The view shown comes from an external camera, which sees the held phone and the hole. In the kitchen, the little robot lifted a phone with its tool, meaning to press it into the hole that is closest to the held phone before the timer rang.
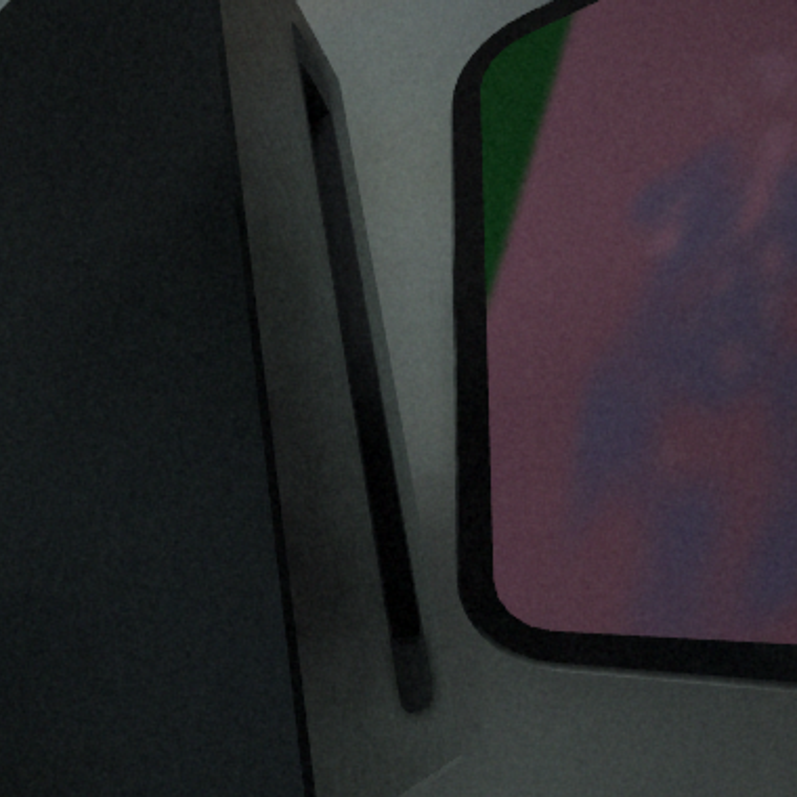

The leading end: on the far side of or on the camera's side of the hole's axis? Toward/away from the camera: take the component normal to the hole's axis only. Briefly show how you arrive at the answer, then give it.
Leading end at (458, 336), hole at (356, 327)
Gap along the axis ≈ 10.7 mm
Pushed straight in, it lands at (374, 365)
Its miss has a component of 6.1 px away from the camera
Scale that way ≈ 1.93 px/mm
Offset = 6.1 / 1.93 = 3.2 mm
Answer: Far side
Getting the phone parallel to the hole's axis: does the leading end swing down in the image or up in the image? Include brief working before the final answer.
Leading end at (458, 336)
20 mm back along its center line: (664, 292)
If it were straight, that would be at (659, 267)
The difference has a component of 25.0 px down in the image
At about 9.54 px/mm, that's 25.0 / 9.54 = 2.6 mm
Its rear end leans asin(2.6 / 20) = 7° that way, so its leading end points up in the image
Answer: Down
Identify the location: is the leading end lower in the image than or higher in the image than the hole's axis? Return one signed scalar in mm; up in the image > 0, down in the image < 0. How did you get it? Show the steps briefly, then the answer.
Leading end at (458, 336), hole at (356, 327)
Gap along the axis ≈ 10.7 mm
Pushed straight in, it lands at (374, 365)
Its miss has a component of 42.2 px down in the image
Scale that way ≈ 7.64 px/mm
Offset = 42.2 / 7.64 = 5.5 mm
Answer: -5.5
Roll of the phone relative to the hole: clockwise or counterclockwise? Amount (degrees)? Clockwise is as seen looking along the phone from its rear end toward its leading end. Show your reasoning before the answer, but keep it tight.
Across its leading end, its midline runs from (454, 98) to (463, 625)
Matched to the hole, that would run from (451, 89) to (467, 626)
So it's rolled about 3° clockwise
Answer: 3 degrees clockwise
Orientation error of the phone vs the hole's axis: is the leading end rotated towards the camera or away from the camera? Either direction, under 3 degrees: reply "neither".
Away
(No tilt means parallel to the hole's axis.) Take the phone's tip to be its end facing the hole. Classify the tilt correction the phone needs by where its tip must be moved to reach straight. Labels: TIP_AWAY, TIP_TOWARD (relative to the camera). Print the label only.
TIP_TOWARD
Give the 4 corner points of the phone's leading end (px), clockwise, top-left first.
(445, 72), (463, 123), (473, 628), (452, 622)
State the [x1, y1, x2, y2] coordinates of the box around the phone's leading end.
[445, 72, 473, 628]
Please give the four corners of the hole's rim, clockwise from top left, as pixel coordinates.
(298, 56), (330, 110), (423, 643), (393, 645)
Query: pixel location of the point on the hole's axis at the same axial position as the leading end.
(442, 293)
